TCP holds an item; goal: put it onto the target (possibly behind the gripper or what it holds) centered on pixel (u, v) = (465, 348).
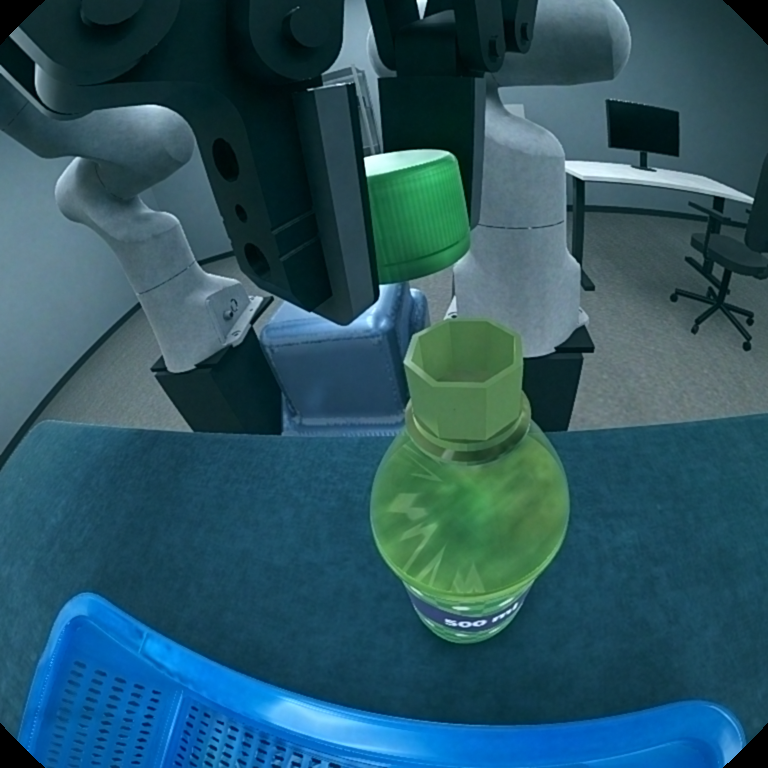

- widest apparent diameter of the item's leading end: 150 px
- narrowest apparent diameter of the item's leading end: 57 px
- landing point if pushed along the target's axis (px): (409, 325)
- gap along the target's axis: 0.019 m
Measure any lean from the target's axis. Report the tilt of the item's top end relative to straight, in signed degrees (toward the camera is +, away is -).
+3°
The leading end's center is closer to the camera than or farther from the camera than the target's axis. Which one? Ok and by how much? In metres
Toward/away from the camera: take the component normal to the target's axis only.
0.012 m farther
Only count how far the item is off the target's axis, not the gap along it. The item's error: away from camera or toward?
Away from the camera.
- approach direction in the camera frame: [0.19, 0.75, 0.64]
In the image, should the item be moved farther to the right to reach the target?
Yes
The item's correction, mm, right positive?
11 mm
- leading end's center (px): (395, 249)
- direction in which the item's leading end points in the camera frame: [0.20, 0.70, 0.68]
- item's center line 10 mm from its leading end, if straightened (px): (386, 203)
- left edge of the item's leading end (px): (324, 263)
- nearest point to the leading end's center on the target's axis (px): (458, 262)
